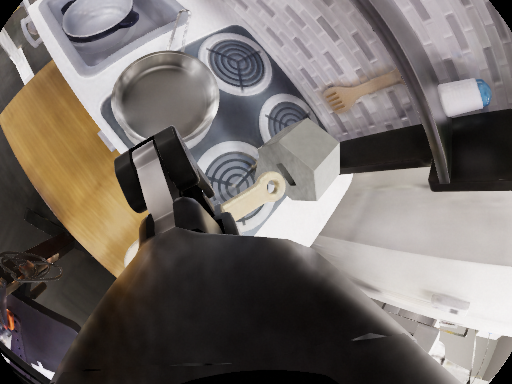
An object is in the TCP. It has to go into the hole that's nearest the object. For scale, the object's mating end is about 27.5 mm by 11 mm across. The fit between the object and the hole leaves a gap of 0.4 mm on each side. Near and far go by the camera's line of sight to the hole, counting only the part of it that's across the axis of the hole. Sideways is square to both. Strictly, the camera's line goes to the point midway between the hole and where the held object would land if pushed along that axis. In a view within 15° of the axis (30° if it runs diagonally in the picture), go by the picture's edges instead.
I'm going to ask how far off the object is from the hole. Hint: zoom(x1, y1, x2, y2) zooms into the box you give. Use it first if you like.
zoom(210, 140, 330, 260)
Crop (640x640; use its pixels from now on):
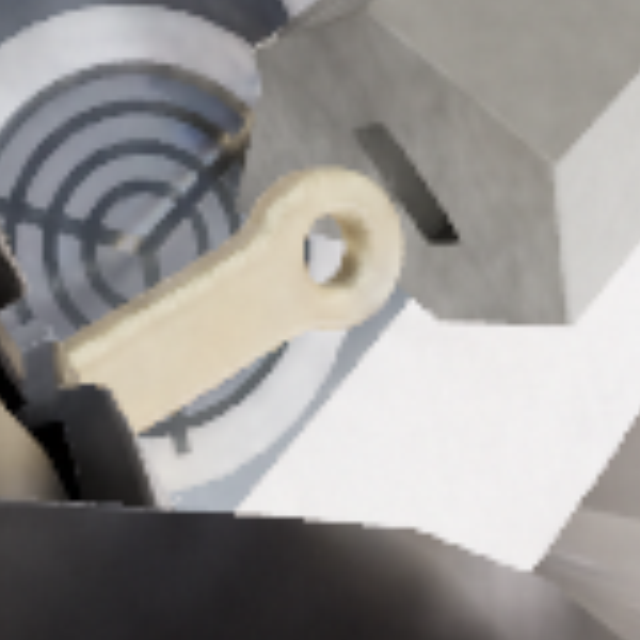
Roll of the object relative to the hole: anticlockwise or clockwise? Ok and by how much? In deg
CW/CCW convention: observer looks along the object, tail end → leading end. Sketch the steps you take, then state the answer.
Across its leading end, its midline runs from (372, 181) to (396, 242)
Matched to the hole, that would run from (370, 181) to (398, 242)
So it's rolled about 4° clockwise
Final answer: Clockwise, 4 degrees
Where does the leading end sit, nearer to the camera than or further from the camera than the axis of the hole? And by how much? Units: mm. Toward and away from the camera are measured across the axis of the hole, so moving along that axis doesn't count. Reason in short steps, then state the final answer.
Leading end at (384, 212), hole at (407, 185)
Gap along the axis ≈ 12.7 mm
Pushed straight in, it lands at (428, 169)
Its miss has a component of 26.2 px nearer to the camera
Scale that way ≈ 2.76 px/mm
Offset = 26.2 / 2.76 = 9.5 mm
Final answer: Nearer, 9.5 mm
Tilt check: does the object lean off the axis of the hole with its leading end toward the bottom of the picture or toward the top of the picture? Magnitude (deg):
Down, 12 degrees
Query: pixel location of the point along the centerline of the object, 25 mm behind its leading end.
(271, 279)
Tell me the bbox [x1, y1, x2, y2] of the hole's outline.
[349, 121, 465, 245]
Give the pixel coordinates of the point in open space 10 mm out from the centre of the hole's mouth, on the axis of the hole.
(374, 218)
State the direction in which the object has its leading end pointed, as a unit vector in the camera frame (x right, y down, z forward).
[0.81, -0.48, 0.35]
